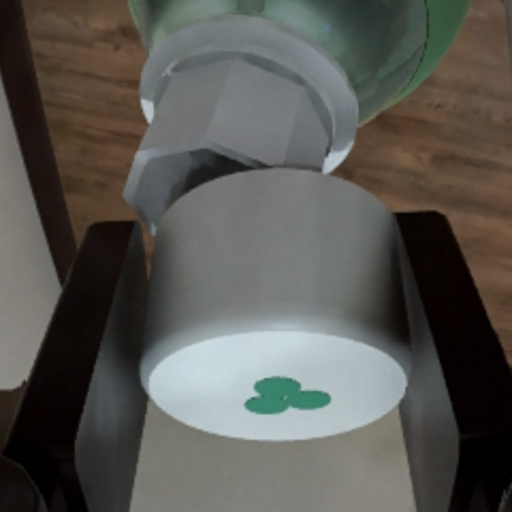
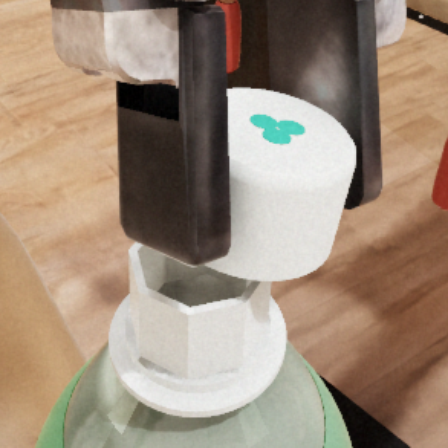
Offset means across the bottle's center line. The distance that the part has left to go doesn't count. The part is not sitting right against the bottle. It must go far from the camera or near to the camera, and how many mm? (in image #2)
Near to the camera, by 4.4 mm.
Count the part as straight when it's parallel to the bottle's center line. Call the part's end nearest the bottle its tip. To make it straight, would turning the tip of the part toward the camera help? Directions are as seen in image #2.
No
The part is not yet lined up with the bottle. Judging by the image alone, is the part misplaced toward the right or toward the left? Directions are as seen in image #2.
Toward the right
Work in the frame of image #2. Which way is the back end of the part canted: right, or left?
It's canted right.
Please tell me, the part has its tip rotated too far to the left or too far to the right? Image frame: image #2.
Too far to the left.
